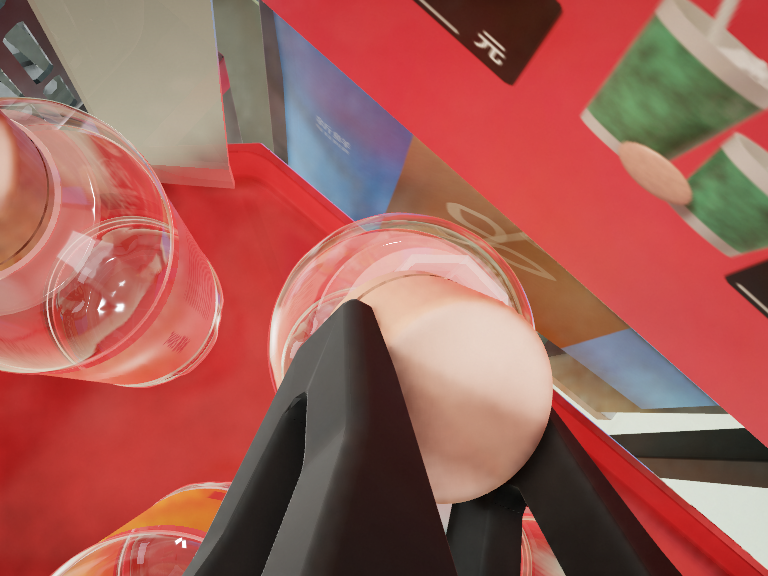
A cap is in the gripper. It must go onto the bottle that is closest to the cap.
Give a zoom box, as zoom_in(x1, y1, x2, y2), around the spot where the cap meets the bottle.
zoom_in(220, 140, 630, 550)
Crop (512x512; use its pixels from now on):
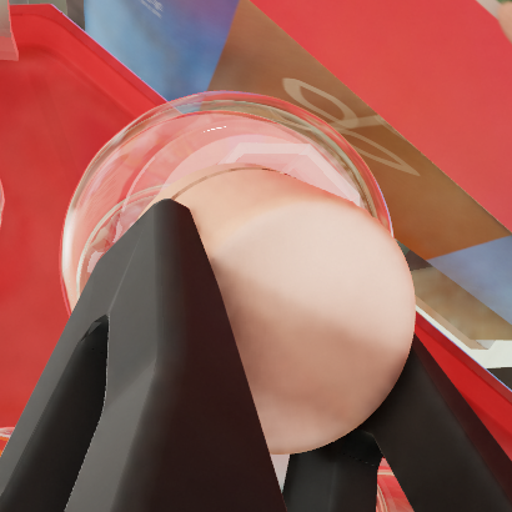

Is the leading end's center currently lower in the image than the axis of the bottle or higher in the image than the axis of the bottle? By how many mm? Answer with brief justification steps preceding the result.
Leading end at (230, 282), bottle at (275, 228)
Gap along the axis ≈ 8.0 mm
Pushed straight on, it lands at (223, 285)
Its miss has a component of 57.3 px down in the image
Scale that way ≈ 7.7 px/mm
Offset = 57.3 / 7.7 = 7.4 mm
=> Lower, 7.4 mm

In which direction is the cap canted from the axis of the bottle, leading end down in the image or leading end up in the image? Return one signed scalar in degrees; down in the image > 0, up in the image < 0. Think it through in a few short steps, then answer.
Leading end at (230, 282)
20 mm back along its center line: (302, 329)
If it were straight, that would be at (252, 273)
The difference has a component of 55.0 px down in the image
At about 9.55 px/mm, that's 55.0 / 9.55 = 5.8 mm
Its back end leans asin(5.8 / 20) = 17° that way, so its leading end points up in the image
=> -17

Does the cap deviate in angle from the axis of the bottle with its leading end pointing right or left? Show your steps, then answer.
Leading end at (230, 282)
20 mm back along its center line: (302, 329)
If it were straight, that would be at (252, 273)
The difference has a component of 51.6 px right
At about 9.41 px/mm, that's 51.6 / 9.41 = 5.5 mm
Its back end leans asin(5.5 / 20) = 16° that way, so its leading end points left
=> Left
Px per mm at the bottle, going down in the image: 7.6
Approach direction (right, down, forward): [-0.09, 0.13, 0.99]
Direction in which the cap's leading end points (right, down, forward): [-0.36, -0.17, 0.92]
